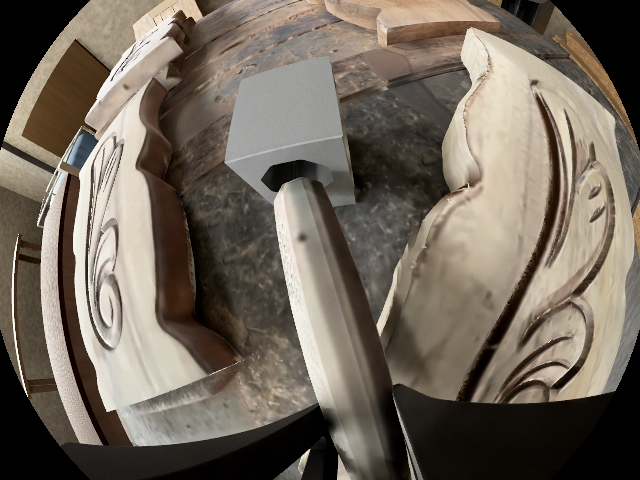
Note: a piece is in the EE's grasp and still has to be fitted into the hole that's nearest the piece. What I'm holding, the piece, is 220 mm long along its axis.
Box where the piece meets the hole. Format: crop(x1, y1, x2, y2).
crop(160, 100, 430, 370)
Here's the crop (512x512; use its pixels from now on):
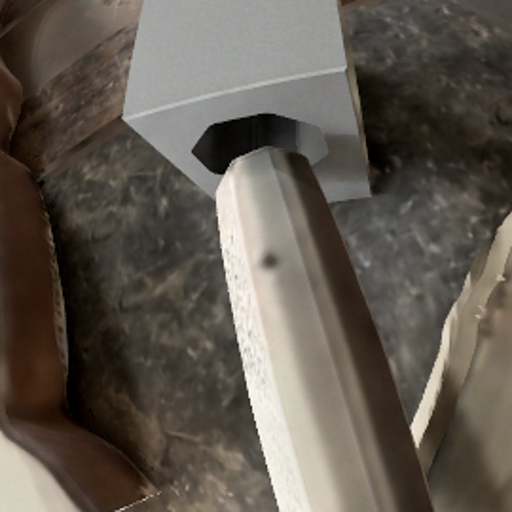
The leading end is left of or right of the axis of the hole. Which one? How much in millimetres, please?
0 mm
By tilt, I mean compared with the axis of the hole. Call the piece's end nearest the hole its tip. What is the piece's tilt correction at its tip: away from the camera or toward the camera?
The tip needs 15° toward the camera.
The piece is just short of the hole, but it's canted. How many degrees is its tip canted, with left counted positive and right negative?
+10°
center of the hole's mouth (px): (260, 151)
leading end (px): (263, 174)
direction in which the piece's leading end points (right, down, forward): [-0.26, -0.85, 0.46]
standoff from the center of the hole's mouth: 5 mm
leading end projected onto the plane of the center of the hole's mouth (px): (263, 155)
